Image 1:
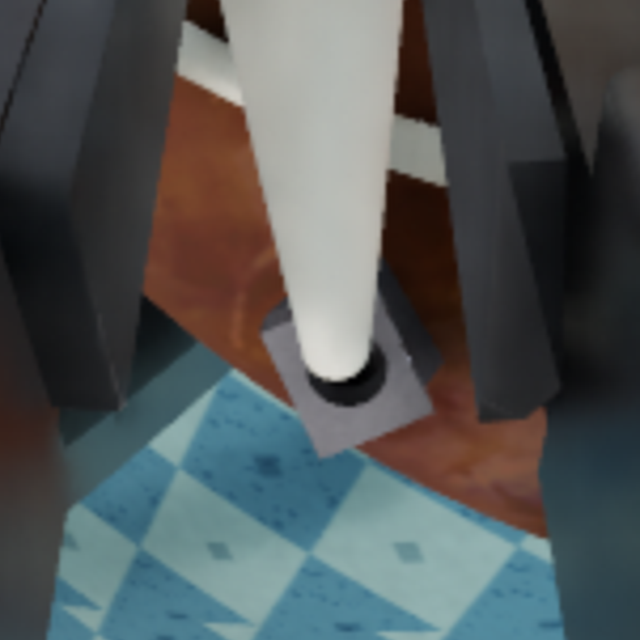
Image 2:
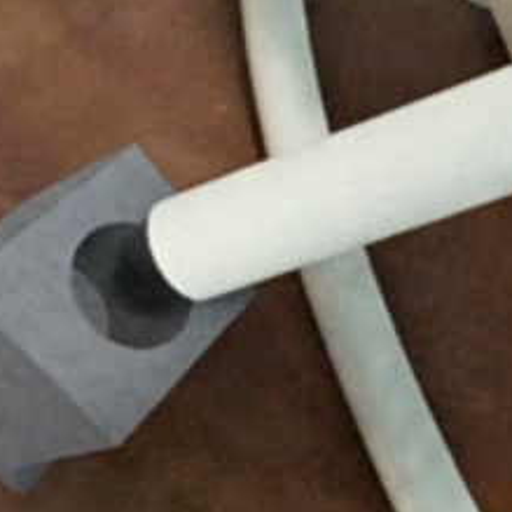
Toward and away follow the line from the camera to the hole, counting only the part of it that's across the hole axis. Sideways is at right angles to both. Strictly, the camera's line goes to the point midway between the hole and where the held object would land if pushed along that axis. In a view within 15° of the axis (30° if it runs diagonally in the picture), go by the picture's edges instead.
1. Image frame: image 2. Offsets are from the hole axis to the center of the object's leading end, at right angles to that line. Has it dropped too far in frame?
No
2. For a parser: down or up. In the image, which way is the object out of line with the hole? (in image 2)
up
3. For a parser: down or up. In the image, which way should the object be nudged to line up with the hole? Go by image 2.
down
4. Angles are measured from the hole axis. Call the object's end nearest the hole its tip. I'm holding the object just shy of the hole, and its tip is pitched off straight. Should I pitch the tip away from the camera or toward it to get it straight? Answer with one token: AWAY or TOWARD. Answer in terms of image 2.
AWAY
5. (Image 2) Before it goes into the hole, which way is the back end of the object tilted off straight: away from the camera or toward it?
The back end is tilted 19° away from the camera.
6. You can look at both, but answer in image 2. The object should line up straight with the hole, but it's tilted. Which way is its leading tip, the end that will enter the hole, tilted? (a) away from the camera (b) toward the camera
b
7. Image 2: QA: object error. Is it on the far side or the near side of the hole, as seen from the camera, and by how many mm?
Far side, 6.6 mm
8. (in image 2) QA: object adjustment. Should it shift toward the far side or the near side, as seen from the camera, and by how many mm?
Near side, 6.6 mm
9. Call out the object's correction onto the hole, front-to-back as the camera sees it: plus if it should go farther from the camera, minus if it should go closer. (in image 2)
-6.6 mm
